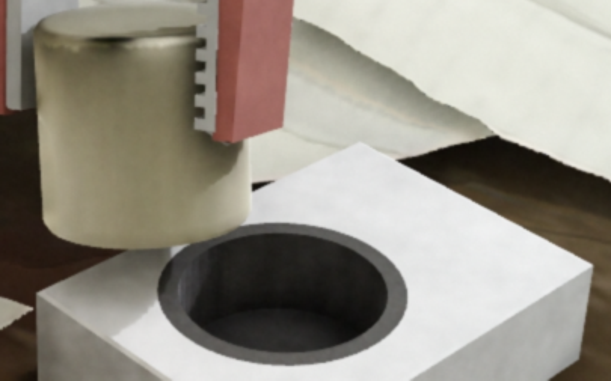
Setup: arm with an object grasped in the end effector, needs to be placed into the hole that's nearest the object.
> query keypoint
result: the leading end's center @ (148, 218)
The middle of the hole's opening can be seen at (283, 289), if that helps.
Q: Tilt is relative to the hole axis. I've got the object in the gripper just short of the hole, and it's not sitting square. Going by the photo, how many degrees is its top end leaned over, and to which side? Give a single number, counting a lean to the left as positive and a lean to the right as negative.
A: 4°

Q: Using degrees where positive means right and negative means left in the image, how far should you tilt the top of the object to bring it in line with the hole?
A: 4°

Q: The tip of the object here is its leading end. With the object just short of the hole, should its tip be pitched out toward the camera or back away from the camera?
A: Back away from the camera

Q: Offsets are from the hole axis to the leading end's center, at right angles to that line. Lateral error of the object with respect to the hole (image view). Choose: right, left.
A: Left

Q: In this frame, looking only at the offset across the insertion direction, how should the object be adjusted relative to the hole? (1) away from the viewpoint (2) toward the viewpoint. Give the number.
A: 2

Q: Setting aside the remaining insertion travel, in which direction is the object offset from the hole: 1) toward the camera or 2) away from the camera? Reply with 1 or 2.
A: 2
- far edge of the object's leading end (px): (155, 188)
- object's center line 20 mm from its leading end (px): (144, 114)
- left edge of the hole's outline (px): (178, 287)
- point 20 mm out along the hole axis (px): (289, 198)
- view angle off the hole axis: 55 degrees
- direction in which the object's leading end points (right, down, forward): [-0.01, 0.97, 0.24]
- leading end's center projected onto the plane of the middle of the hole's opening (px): (148, 260)
